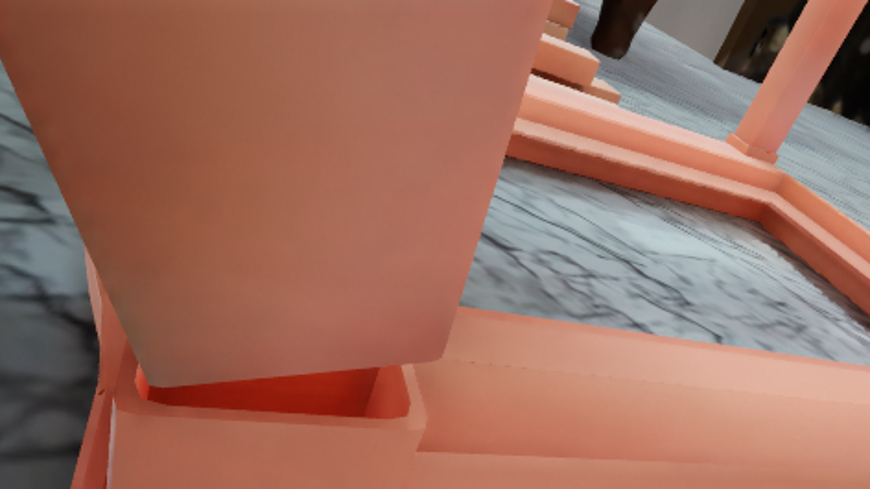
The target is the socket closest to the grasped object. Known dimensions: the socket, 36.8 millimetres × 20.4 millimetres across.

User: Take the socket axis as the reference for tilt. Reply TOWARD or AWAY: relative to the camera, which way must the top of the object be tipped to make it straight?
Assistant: AWAY
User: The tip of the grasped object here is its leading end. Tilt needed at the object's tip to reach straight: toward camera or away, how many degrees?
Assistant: Toward, 23°
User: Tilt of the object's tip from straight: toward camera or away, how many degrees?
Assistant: Away, 23°
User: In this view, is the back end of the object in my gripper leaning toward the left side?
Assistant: Yes
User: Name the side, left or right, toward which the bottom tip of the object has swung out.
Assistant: right
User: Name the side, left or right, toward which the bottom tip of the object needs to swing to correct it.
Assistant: left
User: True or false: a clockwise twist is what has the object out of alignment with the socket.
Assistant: False
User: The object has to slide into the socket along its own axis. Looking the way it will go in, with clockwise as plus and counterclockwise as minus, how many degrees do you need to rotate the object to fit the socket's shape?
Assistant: +4°
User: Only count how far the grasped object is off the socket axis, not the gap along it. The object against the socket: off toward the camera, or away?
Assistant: toward the camera
